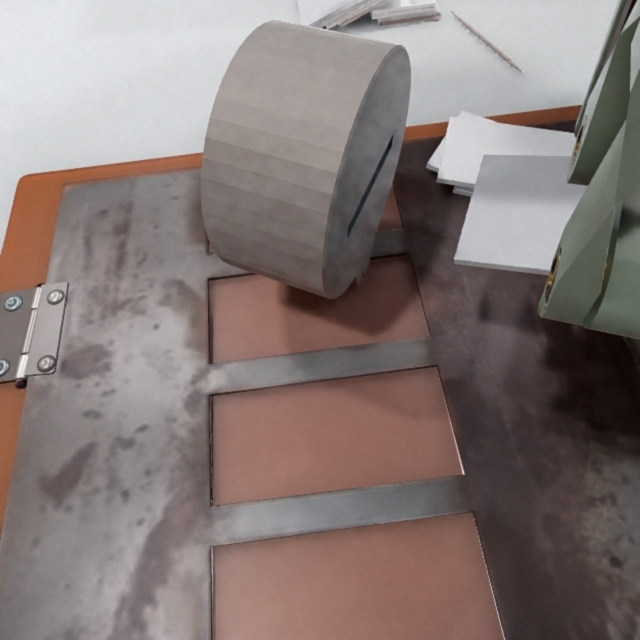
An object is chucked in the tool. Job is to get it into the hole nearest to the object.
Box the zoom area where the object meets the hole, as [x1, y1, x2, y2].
[260, 0, 640, 380]
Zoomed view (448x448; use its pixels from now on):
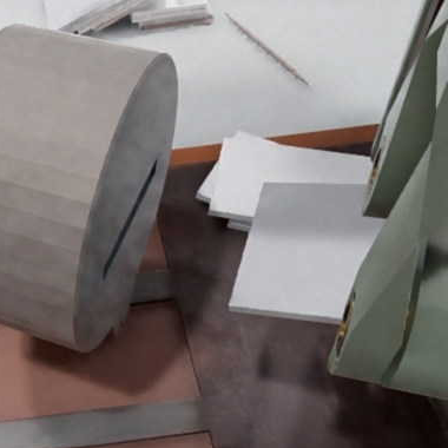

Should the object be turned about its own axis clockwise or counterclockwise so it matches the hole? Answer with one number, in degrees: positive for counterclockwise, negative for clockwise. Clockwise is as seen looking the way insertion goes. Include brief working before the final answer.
Across its leading end, its midline runs from [229, 307] to [263, 185]
Matched to the hole, that would run from [228, 303] to [263, 190]
So it's rolled about 6° counterclockwise
Answer: -6

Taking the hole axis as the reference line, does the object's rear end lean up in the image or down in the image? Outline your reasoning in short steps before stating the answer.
Leading end at [247, 243]
20 mm back along its center line: [342, 250]
If it were straight, that would be at [336, 268]
The difference has a component of 18.8 px up in the image
At about 4.88 px/mm, that's 18.8 / 4.88 = 3.9 mm
Its rear end leans asin(3.9 / 20) = 11° that way, so its leading end points down in the image
Answer: up

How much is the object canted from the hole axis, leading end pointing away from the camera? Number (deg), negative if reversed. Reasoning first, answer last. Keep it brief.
If it were straight, the object would be seen about 90° from end-on
It's seen about 80° from end-on
Its rear end leans 90 - 80 = 10° towards the camera, so its leading end points away from the camera
Answer: 10

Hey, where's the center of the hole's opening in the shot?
[131, 217]

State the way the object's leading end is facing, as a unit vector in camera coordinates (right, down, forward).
[-0.89, -0.17, 0.43]

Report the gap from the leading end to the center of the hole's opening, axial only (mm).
28.1

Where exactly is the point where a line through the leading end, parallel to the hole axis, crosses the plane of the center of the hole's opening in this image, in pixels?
[131, 212]

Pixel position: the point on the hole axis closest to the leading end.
[245, 248]
